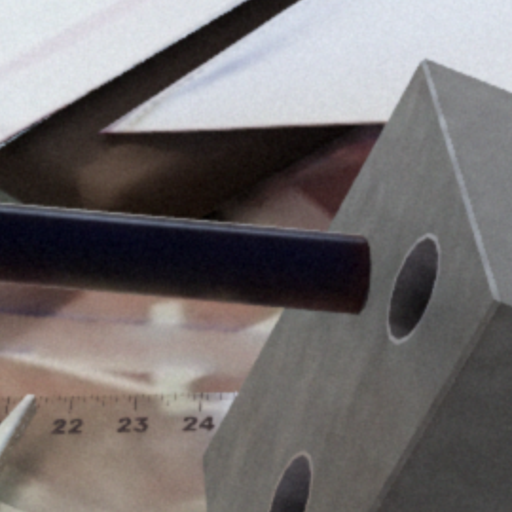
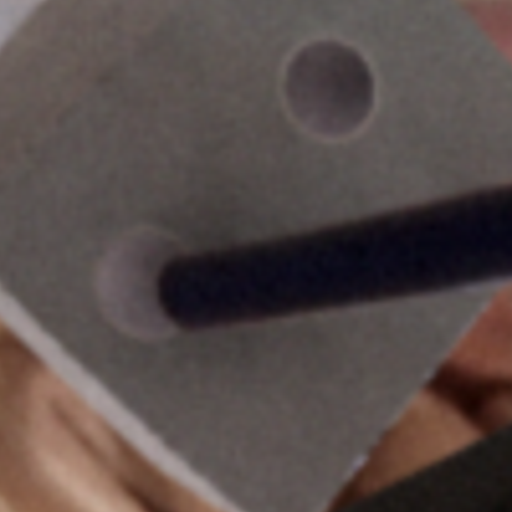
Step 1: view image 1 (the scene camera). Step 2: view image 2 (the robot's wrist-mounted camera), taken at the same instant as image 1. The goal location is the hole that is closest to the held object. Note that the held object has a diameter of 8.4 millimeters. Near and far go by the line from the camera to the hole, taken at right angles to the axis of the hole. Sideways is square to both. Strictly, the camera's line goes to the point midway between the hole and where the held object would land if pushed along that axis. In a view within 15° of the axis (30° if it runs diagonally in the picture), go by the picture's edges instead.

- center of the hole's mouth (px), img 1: [413, 288]
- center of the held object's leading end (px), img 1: [364, 274]
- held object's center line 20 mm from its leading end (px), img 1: [176, 258]
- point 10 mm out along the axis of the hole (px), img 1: [326, 255]
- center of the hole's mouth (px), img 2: [148, 283]
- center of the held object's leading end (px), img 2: [189, 293]
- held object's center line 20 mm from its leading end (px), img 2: [299, 274]
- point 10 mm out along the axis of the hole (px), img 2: [180, 297]
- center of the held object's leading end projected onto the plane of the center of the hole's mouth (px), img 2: [175, 288]
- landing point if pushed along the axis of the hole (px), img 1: [402, 289]
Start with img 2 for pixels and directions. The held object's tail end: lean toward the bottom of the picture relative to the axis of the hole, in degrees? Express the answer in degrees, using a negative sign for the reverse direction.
-16
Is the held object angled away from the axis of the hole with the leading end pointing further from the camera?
no
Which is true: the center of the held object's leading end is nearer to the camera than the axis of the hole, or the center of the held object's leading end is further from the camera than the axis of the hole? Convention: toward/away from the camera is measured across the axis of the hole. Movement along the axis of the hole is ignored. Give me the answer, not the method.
further
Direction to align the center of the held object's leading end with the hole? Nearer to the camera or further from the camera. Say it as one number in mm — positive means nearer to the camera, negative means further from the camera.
3
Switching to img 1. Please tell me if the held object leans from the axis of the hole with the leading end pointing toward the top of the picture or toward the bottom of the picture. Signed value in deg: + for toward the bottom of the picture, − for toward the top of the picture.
-16
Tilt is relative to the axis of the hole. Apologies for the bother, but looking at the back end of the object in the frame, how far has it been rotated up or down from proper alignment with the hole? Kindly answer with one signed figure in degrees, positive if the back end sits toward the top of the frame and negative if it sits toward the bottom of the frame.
-16°
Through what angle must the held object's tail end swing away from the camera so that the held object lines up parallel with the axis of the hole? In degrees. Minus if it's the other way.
-8
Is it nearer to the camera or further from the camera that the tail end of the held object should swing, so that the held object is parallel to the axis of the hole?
nearer
